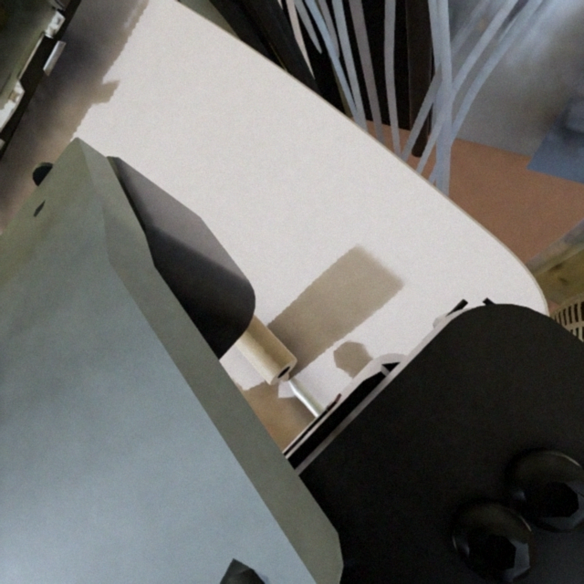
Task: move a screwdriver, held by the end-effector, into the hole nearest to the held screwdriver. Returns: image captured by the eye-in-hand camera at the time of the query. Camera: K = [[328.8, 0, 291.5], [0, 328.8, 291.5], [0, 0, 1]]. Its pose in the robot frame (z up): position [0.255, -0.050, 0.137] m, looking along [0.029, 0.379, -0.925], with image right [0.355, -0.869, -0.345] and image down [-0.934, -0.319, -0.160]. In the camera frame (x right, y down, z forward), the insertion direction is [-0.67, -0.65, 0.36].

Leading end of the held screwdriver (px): (290, 379)
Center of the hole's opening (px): (283, 372)
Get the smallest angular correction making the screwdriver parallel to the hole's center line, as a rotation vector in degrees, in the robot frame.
[0, 0, 1]
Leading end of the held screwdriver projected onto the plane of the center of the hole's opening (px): (286, 375)
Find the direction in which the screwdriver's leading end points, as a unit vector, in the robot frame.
[0.38, 0.92, 0.00]
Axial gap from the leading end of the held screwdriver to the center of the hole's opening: 2.5 mm
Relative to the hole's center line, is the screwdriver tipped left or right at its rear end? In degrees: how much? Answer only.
1 deg left
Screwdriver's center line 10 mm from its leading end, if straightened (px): (307, 398)
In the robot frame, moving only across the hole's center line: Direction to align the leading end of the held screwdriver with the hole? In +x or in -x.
+x
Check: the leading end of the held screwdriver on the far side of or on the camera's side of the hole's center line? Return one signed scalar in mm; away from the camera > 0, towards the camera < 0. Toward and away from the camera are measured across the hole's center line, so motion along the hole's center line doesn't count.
+7.2
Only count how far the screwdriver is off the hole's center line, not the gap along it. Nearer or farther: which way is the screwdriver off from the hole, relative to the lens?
Farther
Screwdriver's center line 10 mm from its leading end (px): (307, 398)
